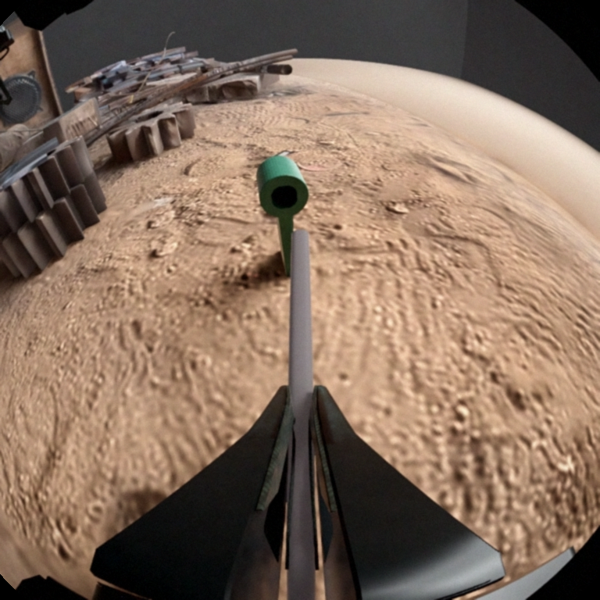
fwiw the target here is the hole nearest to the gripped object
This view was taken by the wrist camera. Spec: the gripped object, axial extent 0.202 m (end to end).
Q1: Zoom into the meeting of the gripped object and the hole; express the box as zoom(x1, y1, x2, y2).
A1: zoom(220, 160, 370, 310)
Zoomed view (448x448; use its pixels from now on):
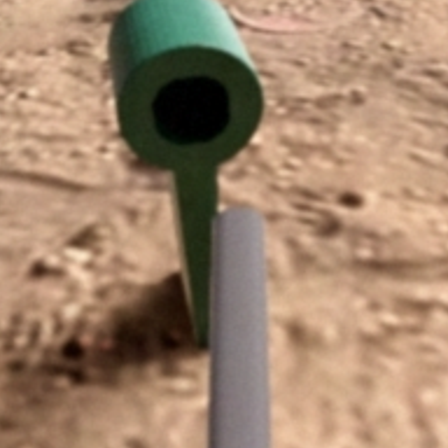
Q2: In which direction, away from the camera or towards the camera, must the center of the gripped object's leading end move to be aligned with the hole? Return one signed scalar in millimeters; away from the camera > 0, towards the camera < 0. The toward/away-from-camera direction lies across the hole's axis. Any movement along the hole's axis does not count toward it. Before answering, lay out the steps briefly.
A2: Leading end at (238, 227), hole at (191, 111)
Gap along the axis ≈ 24.6 mm
Pushed straight in, it lands at (216, 157)
Its miss has a component of 51.8 px away from the camera
Scale that way ≈ 4.23 px/mm
Offset = 51.8 / 4.23 = 12.2 mm
Answer: -12.2
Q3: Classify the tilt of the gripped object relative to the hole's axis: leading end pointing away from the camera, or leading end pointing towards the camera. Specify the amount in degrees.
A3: 3° towards
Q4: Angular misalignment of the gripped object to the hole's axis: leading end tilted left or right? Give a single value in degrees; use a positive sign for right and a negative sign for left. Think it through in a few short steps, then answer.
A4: Leading end at (238, 227)
30 mm back along its center line: (239, 353)
If it were straight, that would be at (274, 339)
The difference has a component of 38.2 px left
At about 6.39 px/mm, that's 38.2 / 6.39 = 6.0 mm
Its back end leans asin(6.0 / 30) = 12° that way, so its leading end points right
Answer: 12
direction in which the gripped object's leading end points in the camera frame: [0.00, -0.82, 0.58]
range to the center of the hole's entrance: 16.7 cm
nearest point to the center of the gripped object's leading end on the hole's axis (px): (211, 177)
